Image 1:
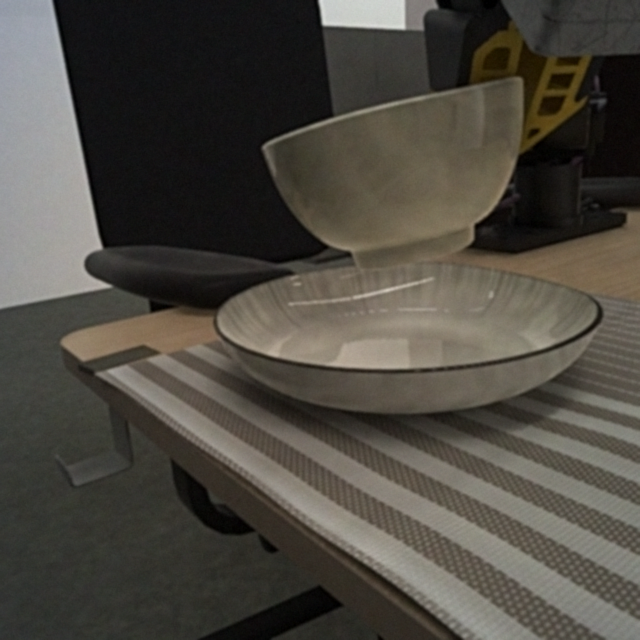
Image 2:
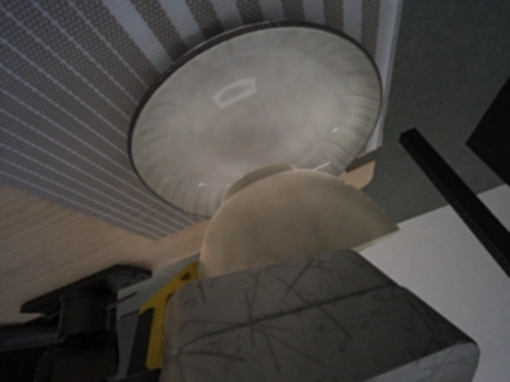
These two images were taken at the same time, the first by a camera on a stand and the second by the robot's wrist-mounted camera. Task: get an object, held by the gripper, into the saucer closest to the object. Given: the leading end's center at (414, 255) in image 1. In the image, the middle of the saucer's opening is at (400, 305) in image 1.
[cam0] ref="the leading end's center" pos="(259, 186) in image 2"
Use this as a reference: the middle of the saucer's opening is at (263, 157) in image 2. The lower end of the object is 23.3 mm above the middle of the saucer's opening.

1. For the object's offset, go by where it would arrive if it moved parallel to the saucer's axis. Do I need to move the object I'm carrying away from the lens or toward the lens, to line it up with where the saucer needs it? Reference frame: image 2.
I need to move it toward the lens.
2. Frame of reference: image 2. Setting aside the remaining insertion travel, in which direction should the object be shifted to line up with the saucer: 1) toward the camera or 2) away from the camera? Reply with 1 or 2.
1
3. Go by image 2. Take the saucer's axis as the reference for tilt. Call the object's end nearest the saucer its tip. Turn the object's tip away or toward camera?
away
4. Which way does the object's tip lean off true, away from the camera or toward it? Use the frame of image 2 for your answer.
Toward
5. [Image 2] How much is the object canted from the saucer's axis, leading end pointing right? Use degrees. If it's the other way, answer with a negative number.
-7
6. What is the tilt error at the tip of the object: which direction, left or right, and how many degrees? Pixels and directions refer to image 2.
Left, 7°
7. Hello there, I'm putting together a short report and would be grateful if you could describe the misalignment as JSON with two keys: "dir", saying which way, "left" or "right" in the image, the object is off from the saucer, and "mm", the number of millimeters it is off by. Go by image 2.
{"dir": "left", "mm": 9.5}
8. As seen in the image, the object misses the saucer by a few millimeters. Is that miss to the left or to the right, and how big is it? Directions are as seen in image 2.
To the left, 9.5 mm
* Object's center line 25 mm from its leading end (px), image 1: (403, 204)
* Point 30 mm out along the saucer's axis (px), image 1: (399, 244)
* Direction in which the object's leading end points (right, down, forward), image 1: [0.23, 0.95, 0.22]
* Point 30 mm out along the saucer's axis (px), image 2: (274, 189)
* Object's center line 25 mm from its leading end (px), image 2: (274, 217)
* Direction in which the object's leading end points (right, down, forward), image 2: [-0.39, -0.83, 0.40]
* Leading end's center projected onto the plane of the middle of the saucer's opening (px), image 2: (251, 162)
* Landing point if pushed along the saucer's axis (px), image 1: (414, 301)
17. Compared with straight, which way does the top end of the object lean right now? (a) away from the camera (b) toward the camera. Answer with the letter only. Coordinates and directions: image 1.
a
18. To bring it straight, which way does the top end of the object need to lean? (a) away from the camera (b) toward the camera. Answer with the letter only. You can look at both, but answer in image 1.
b
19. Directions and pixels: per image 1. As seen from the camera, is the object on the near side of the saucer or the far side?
far
